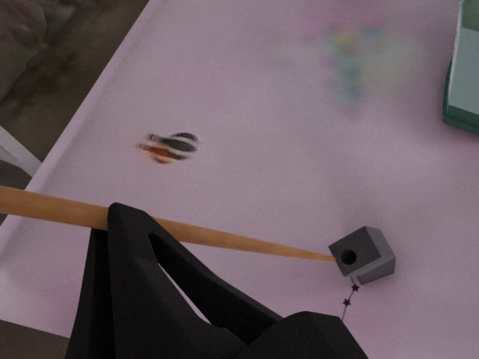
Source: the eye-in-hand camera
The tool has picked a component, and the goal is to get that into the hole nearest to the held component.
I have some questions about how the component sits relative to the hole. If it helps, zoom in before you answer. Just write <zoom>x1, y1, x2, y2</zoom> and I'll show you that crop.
<zoom>300, 200, 400, 300</zoom>
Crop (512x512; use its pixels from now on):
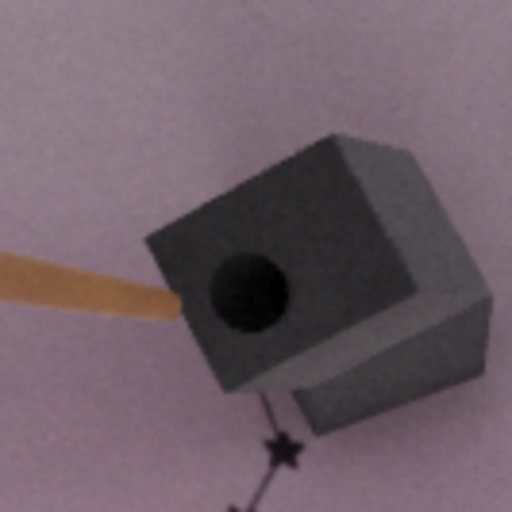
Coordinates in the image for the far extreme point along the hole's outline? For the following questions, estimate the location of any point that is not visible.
[209, 291]
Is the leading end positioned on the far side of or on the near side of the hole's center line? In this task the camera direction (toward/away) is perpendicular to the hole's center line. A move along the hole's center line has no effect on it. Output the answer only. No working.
Far side
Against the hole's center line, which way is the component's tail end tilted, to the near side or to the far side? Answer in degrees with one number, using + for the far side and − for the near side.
1.2
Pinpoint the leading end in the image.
[170, 306]
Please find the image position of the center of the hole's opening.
[248, 292]
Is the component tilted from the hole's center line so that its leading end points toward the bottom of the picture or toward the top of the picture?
Down
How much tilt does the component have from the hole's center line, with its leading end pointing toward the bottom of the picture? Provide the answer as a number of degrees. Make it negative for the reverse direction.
3.2
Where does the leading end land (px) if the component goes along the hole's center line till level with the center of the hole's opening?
[202, 307]
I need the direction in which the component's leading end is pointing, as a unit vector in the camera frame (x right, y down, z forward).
[0.51, 0.20, 0.84]
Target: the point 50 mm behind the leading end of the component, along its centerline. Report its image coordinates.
[11, 278]
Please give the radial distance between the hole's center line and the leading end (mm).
6.5 mm
